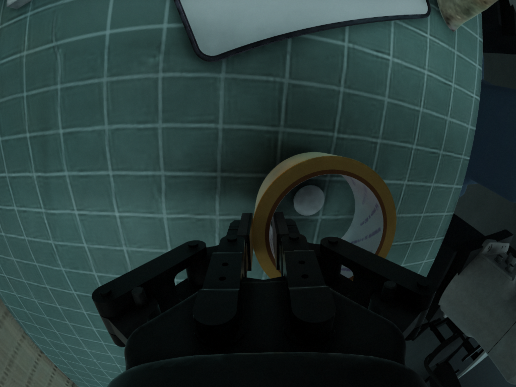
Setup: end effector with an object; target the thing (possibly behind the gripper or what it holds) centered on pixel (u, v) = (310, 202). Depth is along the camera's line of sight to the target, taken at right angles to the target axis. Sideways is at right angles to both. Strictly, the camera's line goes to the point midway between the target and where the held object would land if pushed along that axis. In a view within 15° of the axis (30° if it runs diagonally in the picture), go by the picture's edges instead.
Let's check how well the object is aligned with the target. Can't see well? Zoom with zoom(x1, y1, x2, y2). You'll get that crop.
zoom(240, 120, 410, 290)
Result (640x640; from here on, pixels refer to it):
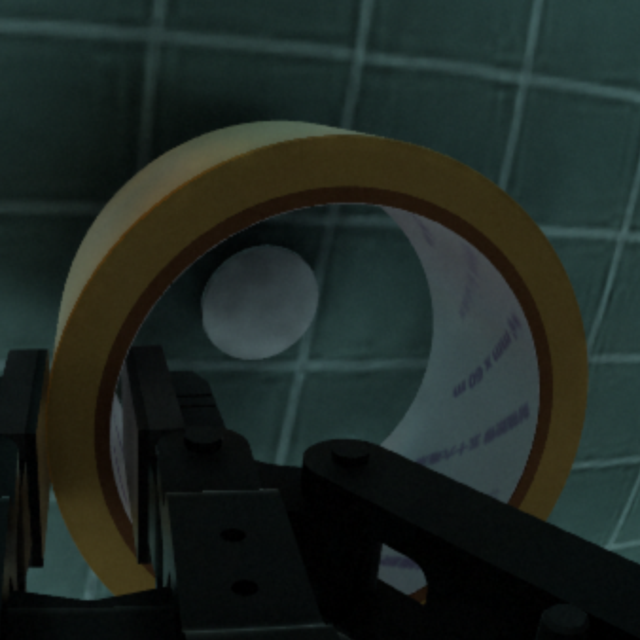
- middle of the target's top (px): [264, 309]
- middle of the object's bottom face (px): [275, 339]
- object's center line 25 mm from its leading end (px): [299, 374]
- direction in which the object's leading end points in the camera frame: [0.03, -0.21, 0.98]
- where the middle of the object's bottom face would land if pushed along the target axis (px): [256, 313]
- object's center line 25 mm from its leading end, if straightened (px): [317, 398]
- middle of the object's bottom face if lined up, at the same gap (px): [283, 334]
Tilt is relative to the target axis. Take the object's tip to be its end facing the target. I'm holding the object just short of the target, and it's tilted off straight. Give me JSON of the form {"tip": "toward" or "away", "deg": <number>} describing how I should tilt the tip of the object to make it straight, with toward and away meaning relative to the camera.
{"tip": "toward", "deg": 15}
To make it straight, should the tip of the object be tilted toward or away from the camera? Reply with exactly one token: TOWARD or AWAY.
TOWARD
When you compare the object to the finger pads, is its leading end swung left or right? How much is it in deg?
1 degree right
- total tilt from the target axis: 15 degrees
